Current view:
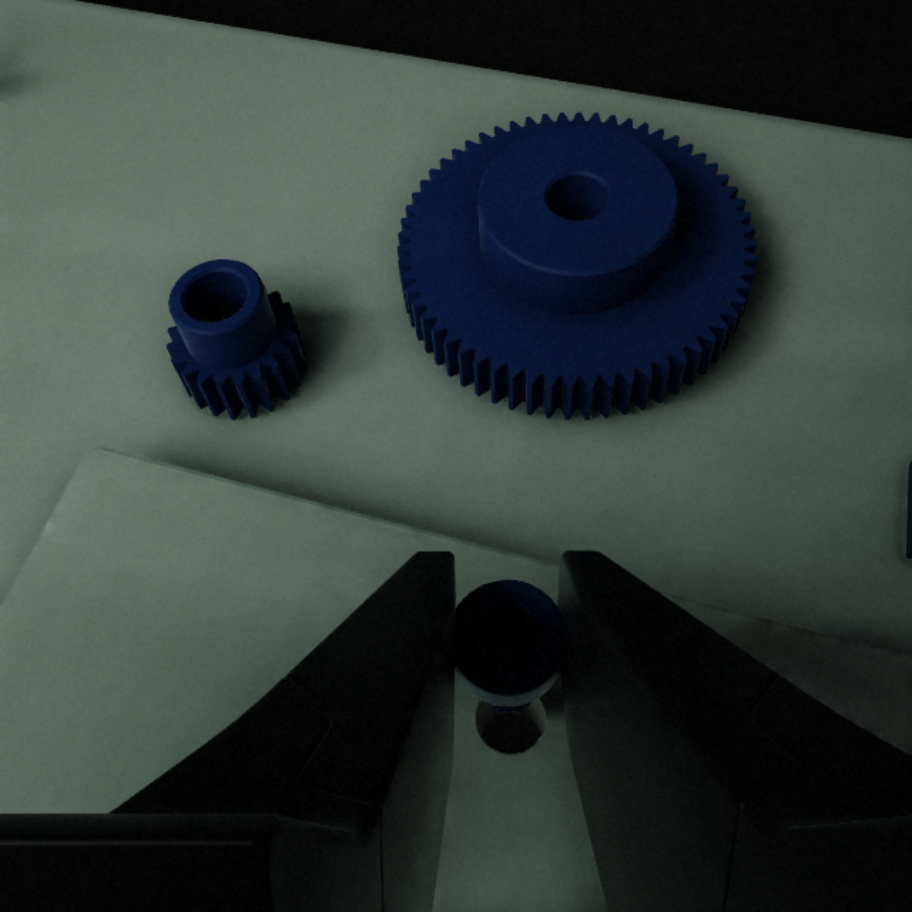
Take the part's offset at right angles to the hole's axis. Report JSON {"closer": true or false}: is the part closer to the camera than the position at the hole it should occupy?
{"closer": false}
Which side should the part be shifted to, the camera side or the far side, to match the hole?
The camera side, 3.7 mm.
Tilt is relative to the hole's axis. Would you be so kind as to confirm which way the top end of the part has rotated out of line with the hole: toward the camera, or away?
Toward
